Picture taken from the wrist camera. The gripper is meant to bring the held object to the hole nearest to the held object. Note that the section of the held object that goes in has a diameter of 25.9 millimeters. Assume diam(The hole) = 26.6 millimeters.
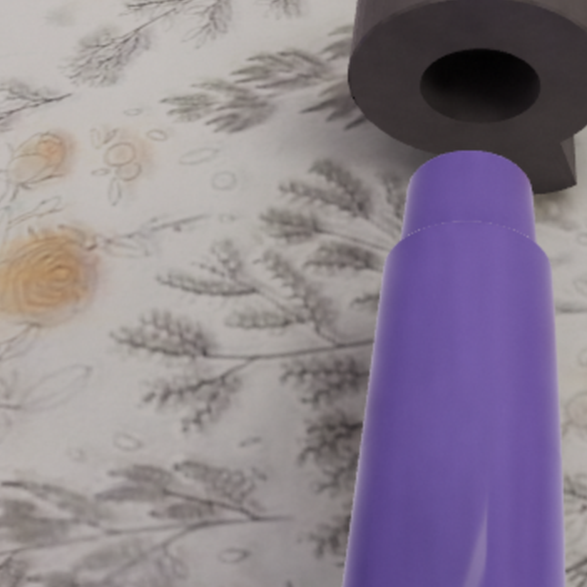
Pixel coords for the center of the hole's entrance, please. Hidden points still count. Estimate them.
[480, 88]

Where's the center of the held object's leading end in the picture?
[469, 190]

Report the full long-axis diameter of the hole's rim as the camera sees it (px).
121 px

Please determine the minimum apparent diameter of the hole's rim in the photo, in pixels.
74 px

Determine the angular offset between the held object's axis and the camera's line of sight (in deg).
48°

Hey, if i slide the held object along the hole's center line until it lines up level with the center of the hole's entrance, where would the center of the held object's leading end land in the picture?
[472, 79]

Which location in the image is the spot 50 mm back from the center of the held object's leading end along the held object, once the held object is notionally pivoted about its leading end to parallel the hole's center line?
[460, 437]

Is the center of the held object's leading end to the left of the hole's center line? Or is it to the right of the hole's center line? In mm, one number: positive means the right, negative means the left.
-2

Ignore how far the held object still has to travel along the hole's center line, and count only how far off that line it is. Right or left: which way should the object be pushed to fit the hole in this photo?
It should be pushed to the right.

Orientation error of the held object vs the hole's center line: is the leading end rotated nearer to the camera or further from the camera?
Further

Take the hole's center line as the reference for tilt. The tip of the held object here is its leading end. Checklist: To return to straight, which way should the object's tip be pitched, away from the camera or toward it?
The tip should be pitched 11° toward the camera.

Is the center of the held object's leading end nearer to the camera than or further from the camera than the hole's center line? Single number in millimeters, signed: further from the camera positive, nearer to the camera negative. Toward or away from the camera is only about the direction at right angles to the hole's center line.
-3

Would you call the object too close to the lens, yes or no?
Yes
